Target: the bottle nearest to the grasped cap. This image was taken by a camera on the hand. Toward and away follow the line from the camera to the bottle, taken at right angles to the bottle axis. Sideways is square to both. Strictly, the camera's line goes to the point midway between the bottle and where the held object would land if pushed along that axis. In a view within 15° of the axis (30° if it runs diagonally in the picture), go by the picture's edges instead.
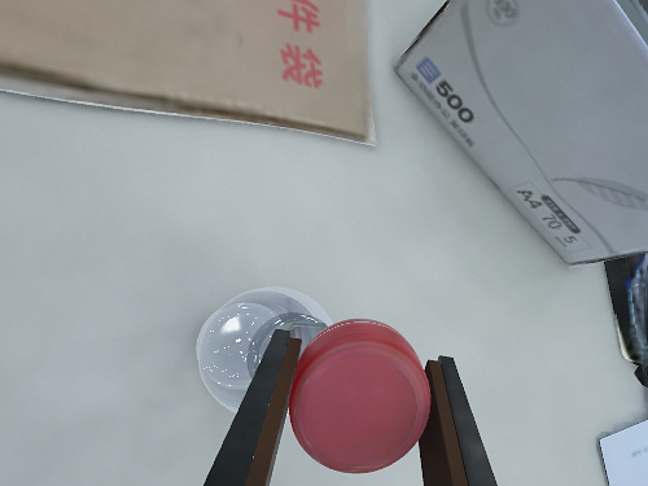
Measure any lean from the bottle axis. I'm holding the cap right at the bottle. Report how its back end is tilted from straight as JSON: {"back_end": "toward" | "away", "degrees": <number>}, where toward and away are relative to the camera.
{"back_end": "toward", "degrees": 13}

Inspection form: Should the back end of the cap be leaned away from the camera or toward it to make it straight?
The back end should be leaned 13° away from the camera.

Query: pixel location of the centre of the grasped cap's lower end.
[358, 378]

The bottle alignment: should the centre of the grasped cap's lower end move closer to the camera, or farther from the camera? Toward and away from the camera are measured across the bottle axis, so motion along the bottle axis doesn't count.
Closer

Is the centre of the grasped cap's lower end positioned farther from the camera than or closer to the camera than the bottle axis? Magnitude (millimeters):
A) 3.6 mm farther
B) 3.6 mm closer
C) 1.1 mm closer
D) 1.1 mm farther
A

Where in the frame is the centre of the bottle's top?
[307, 359]

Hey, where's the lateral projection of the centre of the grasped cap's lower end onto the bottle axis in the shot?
[347, 368]

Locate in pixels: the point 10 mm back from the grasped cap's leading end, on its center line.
[360, 394]

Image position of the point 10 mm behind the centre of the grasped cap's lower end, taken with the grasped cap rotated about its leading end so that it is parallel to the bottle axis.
[373, 382]

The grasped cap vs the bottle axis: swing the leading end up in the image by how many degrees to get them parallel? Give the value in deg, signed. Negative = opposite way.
-20

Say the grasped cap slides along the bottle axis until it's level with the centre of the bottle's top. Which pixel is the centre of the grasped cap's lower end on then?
[316, 366]

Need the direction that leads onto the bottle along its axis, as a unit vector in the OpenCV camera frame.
[-0.44, 0.19, 0.88]

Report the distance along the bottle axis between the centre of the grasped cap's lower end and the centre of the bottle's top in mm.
Can't tell exactly when looking along the axis: about 38 to 55 mm. A side view would help.
